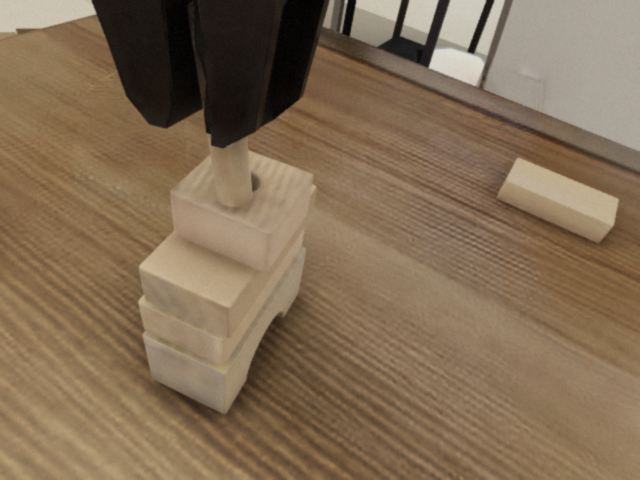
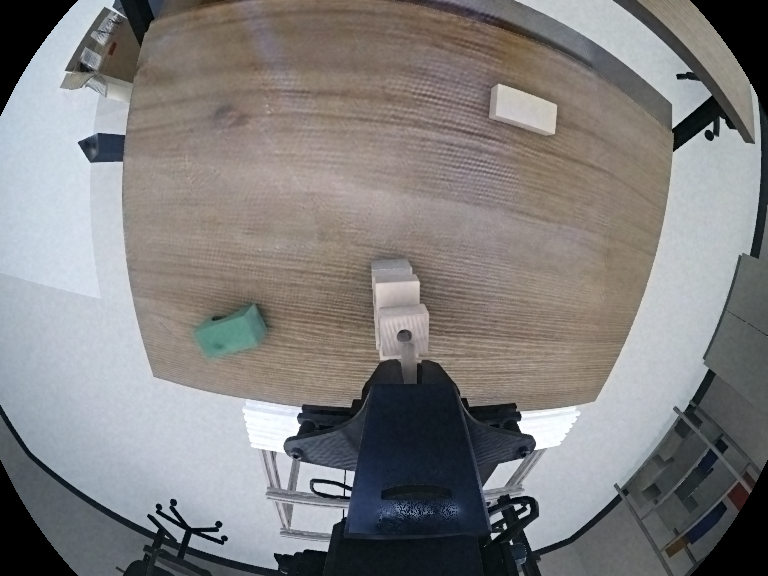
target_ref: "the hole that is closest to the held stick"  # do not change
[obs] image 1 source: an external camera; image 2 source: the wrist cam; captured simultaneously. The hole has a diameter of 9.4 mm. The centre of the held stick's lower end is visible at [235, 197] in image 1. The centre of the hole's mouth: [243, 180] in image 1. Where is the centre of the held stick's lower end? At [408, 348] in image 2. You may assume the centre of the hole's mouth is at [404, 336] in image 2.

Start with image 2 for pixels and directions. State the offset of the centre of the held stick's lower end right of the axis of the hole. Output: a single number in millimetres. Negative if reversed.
0.5
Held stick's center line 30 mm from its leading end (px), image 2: [409, 377]
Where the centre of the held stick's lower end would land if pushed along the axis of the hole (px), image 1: [235, 200]
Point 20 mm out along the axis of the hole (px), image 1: [245, 117]
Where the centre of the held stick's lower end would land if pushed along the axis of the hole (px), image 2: [408, 347]
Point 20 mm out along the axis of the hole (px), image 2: [409, 353]
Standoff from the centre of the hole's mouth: 1.2 mm
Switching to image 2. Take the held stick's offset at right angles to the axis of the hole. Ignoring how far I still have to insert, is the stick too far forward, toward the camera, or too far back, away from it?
It's too far back.
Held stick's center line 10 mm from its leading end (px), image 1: [231, 165]
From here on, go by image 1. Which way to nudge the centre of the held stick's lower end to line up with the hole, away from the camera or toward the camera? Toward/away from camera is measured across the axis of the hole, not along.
Away
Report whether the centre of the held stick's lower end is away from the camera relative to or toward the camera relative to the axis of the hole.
Toward
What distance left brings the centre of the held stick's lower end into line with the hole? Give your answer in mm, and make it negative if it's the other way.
-2.0
